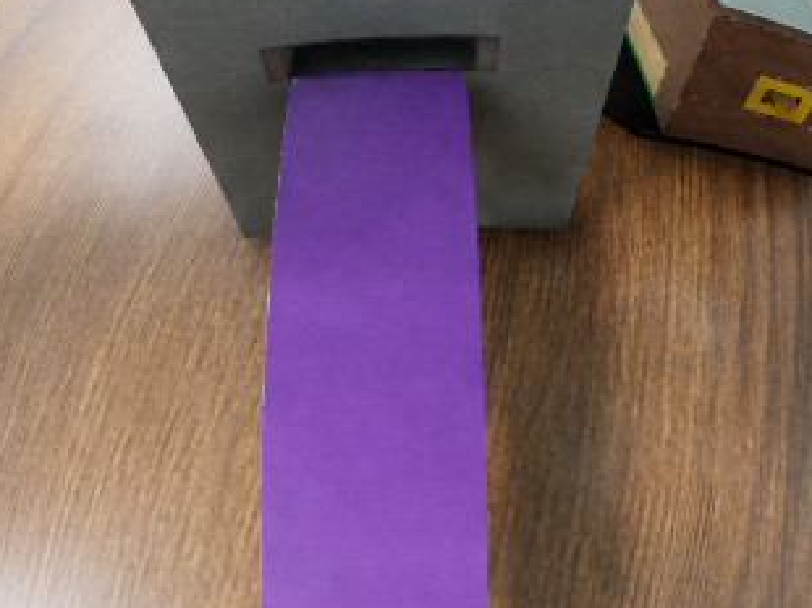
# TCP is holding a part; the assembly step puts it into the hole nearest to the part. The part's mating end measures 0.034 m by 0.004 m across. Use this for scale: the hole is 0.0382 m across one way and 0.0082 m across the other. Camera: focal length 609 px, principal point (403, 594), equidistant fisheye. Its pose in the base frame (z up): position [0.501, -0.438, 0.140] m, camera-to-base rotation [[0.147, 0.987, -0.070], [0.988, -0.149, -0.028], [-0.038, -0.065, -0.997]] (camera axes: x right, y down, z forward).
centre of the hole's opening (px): (379, 55)
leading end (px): (378, 72)
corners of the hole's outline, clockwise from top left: (279, 49), (479, 38), (477, 68), (286, 78)
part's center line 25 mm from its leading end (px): (376, 159)
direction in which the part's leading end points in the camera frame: [0.00, -1.00, -0.02]
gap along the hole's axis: 1.7 mm
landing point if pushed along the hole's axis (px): (378, 68)
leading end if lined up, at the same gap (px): (379, 59)

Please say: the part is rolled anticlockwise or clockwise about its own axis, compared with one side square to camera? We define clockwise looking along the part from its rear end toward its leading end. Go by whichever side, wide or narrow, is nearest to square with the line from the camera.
anticlockwise

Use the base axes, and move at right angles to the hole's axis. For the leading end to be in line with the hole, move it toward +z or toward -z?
+z

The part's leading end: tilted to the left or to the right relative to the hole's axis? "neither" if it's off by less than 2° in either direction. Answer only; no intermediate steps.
neither

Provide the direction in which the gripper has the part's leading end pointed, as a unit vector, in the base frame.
[-0.99, 0.15, 0.09]

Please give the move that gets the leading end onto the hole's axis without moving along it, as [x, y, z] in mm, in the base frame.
[0.1, 0.5, 3.6]

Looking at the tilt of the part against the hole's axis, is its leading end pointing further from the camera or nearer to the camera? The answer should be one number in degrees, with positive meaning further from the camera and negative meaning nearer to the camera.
-5

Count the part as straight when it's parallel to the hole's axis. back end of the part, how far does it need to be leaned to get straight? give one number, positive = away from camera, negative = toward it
-5°

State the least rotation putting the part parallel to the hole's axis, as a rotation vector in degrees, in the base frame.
[-1, -5, 0]

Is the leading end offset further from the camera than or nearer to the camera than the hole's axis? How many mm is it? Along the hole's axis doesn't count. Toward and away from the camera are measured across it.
3.6 mm further

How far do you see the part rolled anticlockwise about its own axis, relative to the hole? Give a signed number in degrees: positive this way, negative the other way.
-3
